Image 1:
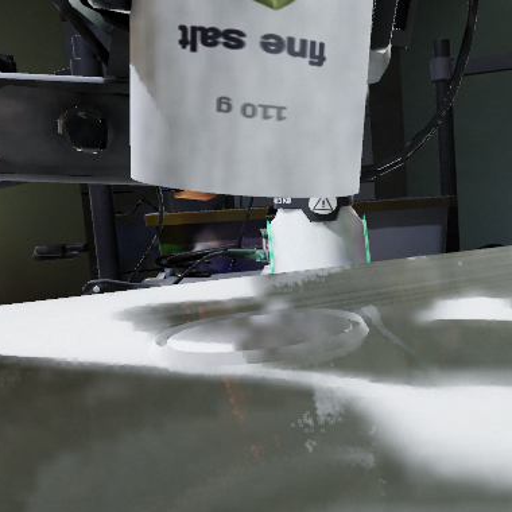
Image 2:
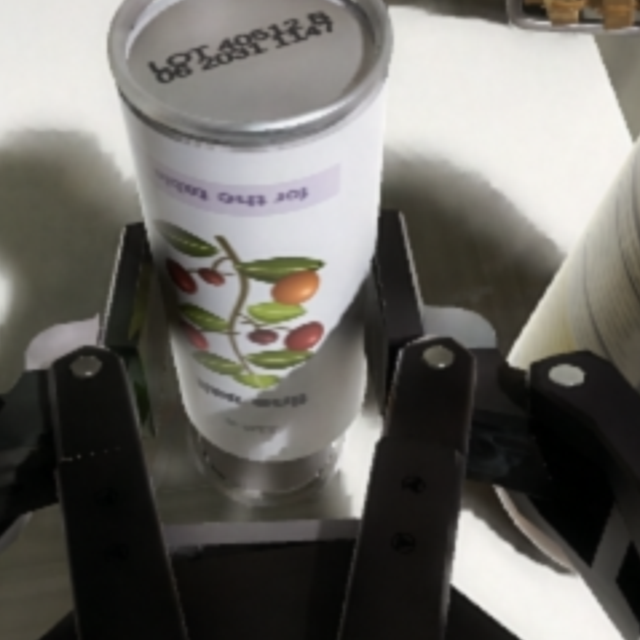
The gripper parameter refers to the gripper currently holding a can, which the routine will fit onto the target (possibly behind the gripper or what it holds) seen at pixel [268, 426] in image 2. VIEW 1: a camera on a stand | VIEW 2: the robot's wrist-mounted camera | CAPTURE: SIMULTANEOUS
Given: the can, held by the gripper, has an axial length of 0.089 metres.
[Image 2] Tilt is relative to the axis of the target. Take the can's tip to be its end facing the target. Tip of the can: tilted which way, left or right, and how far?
6° to the right

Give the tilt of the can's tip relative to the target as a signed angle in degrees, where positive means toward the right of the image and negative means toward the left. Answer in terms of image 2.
+6°

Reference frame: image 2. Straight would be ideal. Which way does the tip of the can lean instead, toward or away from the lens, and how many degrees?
Toward the lens, 8°
